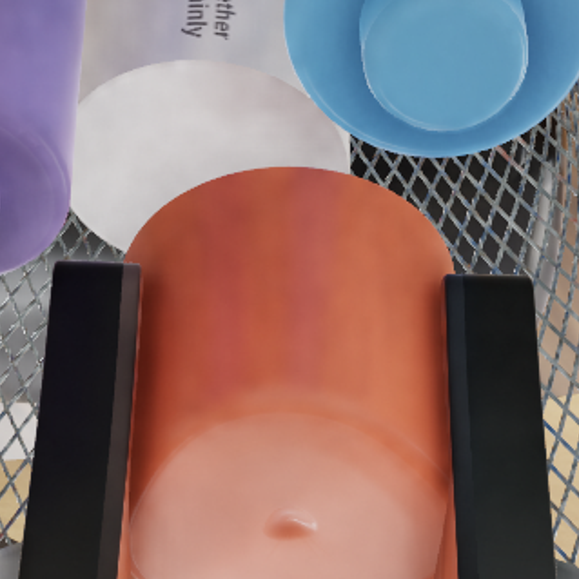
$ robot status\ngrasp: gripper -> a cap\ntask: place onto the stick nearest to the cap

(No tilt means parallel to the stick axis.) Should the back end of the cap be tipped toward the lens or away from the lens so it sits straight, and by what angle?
Away from the lens, 2°
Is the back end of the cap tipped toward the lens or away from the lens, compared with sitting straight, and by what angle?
Toward the lens, 2°
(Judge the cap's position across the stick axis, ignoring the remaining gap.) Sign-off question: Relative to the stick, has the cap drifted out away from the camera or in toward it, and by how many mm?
In toward the camera, 0.7 mm
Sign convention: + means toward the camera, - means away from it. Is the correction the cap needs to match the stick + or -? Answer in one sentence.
The correction is -.
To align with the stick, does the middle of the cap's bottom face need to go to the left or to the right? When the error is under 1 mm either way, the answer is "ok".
left
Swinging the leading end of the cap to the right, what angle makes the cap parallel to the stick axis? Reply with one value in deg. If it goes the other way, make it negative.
1
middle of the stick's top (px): [202, 172]
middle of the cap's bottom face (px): [287, 288]
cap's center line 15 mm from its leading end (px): [289, 426]
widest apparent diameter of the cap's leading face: 334 px
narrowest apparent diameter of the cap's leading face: 233 px
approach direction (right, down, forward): [0.01, -0.72, 0.69]
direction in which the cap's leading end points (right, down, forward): [-0.01, -0.70, 0.72]
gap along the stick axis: 14.1 mm
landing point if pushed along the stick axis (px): [290, 171]
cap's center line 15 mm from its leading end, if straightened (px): [284, 431]
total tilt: 3°
